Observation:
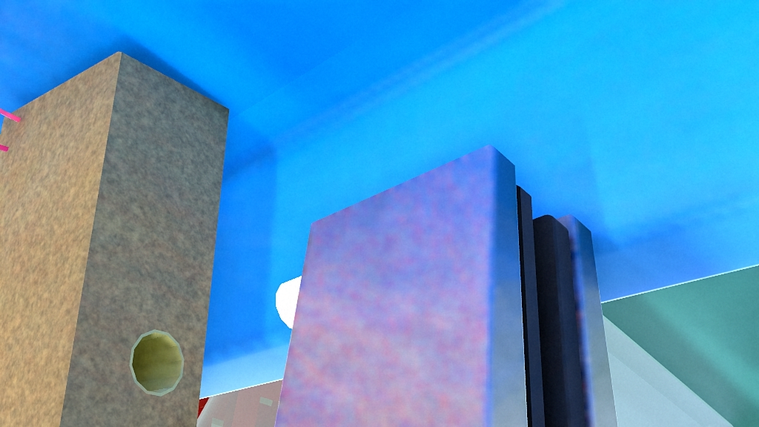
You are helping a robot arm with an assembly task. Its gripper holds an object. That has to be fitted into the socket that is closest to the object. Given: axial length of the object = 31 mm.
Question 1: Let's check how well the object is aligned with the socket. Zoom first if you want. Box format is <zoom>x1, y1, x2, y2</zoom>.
<zoom>90, 157, 360, 427</zoom>
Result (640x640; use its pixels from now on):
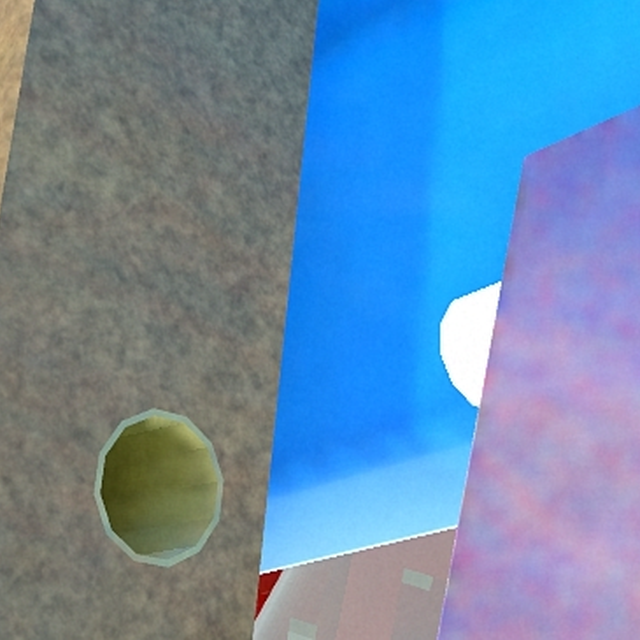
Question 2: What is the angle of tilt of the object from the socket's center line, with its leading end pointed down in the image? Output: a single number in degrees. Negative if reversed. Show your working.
Leading end at (484, 352)
10 mm back along its center line: (625, 299)
If it were straight, that would be at (629, 320)
The difference has a component of 21.3 px up in the image
At about 20.32 px/mm, that's 21.3 / 20.32 = 1.0 mm
Its rear end leans asin(1.0 / 10) = 6° that way, so its leading end points down in the image
Final answer: 6
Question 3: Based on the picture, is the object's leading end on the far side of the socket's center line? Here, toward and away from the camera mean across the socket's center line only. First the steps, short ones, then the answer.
Leading end at (484, 352), socket at (160, 487)
Gap along the axis ≈ 23.3 mm
Pushed straight in, it lands at (202, 413)
Its miss has a component of 53.3 px away from the camera
Scale that way ≈ 13.98 px/mm
Offset = 53.3 / 13.98 = 3.8 mm
Final answer: Yes
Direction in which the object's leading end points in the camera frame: [-0.76, 0.32, 0.56]
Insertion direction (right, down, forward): [-0.78, 0.22, 0.58]
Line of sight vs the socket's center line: 37°
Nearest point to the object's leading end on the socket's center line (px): (446, 433)
